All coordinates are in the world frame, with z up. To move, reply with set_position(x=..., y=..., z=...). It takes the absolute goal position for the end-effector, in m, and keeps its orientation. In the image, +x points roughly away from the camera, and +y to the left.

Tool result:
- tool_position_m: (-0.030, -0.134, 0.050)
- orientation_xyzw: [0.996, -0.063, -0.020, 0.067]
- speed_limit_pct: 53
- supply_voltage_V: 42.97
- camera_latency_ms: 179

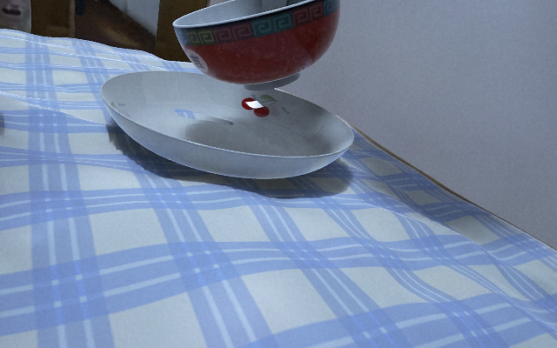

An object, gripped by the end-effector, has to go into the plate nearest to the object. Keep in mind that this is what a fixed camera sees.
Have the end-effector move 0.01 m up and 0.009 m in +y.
set_position(x=-0.030, y=-0.125, z=0.060)
